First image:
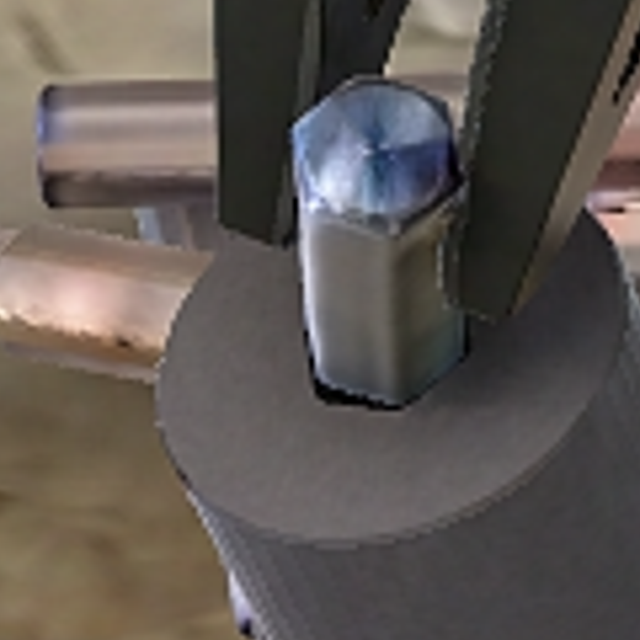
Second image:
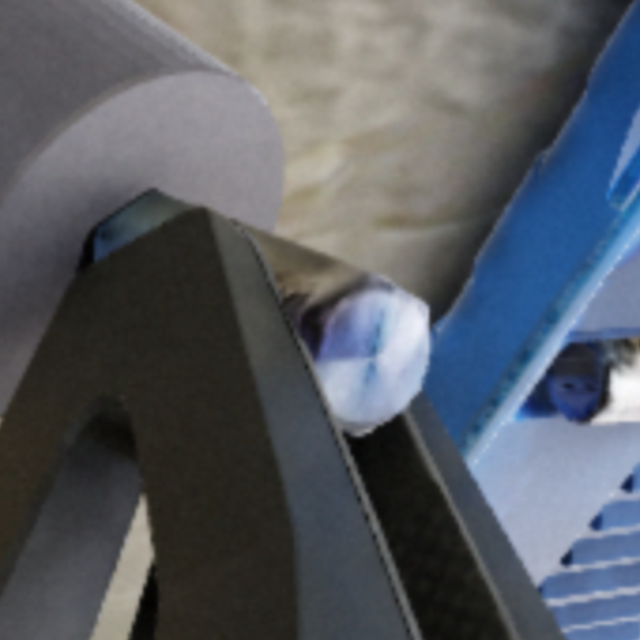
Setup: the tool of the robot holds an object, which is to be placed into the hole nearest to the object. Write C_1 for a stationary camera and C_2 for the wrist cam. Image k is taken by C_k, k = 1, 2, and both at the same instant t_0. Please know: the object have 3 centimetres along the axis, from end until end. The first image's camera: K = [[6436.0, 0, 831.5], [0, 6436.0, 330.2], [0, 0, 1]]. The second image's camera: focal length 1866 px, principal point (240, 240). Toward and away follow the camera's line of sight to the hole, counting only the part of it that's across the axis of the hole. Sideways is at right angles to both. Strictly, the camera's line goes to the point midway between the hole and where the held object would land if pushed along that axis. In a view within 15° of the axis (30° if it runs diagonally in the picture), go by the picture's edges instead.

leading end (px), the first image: (385, 333)
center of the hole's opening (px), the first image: (388, 341)
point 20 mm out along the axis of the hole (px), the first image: (295, 151)
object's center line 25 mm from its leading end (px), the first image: (378, 180)
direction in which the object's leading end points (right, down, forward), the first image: [-0.05, 0.38, 0.92]
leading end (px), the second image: (146, 259)
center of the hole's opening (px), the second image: (131, 256)
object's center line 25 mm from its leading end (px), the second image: (330, 339)
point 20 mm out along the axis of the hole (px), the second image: (302, 396)
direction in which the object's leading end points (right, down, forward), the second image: [-0.53, -0.21, 0.82]
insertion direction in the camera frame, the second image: [-0.65, -0.50, 0.57]
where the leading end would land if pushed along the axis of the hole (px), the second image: (132, 246)
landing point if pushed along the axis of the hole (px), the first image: (393, 350)
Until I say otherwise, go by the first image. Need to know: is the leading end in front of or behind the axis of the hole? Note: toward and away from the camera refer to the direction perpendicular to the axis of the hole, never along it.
in front
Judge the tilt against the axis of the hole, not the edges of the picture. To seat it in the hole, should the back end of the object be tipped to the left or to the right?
left
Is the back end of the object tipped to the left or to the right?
right
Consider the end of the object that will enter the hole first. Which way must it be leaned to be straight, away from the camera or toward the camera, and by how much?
Toward the camera, 22°
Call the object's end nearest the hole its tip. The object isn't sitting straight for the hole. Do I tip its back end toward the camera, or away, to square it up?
Away
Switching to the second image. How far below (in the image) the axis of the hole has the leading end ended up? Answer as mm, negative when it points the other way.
-0.6
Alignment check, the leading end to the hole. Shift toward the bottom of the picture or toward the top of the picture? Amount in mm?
down, 0.6 mm
